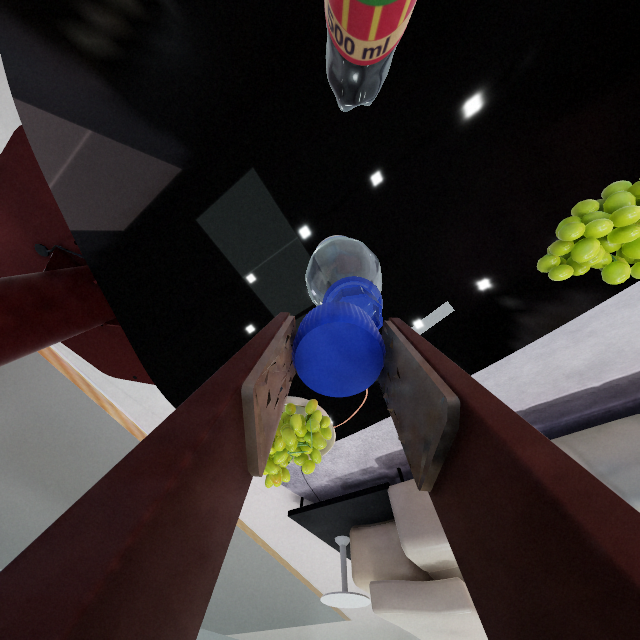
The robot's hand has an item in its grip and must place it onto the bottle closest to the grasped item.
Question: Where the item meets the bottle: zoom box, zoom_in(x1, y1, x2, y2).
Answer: zoom_in(240, 230, 400, 390)
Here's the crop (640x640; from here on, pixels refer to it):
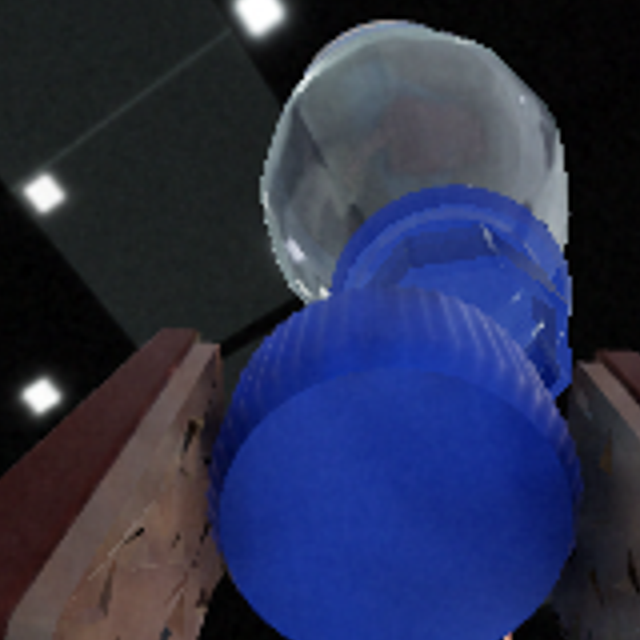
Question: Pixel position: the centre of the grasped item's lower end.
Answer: (386, 436)
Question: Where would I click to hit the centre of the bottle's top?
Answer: (465, 358)
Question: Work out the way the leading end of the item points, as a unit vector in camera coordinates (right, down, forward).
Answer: [0.05, -0.36, 0.93]
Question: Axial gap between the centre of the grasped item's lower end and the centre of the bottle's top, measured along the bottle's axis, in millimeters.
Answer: 15.5 mm
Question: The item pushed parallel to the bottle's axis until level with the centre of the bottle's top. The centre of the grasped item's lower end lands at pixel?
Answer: (380, 367)
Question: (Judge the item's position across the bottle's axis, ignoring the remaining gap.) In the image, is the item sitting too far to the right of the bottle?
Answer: No
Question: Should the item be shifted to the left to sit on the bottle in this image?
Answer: No
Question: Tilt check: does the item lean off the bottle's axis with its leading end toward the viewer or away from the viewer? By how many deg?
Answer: away, 4 deg
